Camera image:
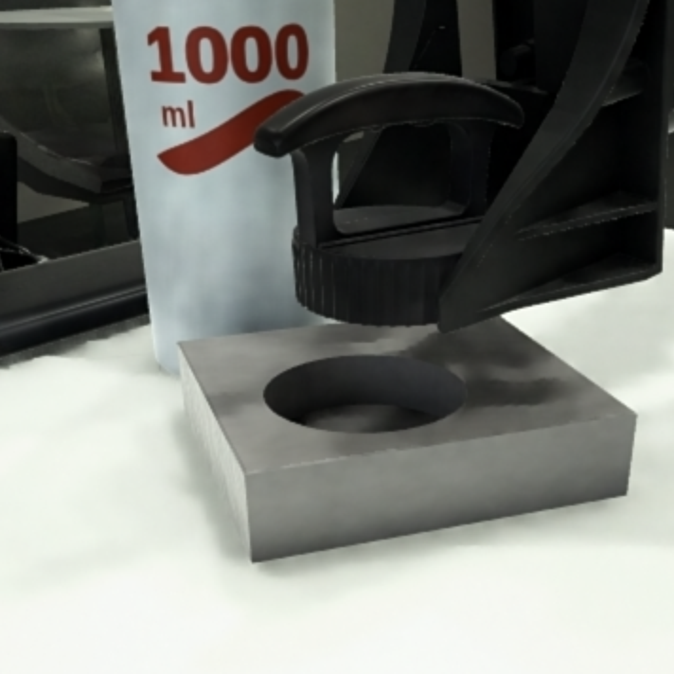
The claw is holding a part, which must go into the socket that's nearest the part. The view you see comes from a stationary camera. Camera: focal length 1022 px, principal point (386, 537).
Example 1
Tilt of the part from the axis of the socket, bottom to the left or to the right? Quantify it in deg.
0°
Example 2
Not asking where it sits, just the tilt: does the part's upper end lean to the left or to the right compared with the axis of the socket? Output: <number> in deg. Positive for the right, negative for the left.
0
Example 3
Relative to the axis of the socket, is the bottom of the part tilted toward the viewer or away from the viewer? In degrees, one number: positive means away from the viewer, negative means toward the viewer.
1
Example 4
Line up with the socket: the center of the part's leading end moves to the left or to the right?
left
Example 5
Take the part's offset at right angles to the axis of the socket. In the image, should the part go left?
Yes
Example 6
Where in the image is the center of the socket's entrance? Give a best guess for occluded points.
(365, 390)
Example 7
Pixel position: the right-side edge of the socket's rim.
(467, 389)
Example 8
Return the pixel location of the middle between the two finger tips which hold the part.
(375, 288)
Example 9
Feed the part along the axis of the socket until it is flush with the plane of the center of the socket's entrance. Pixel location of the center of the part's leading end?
(394, 388)
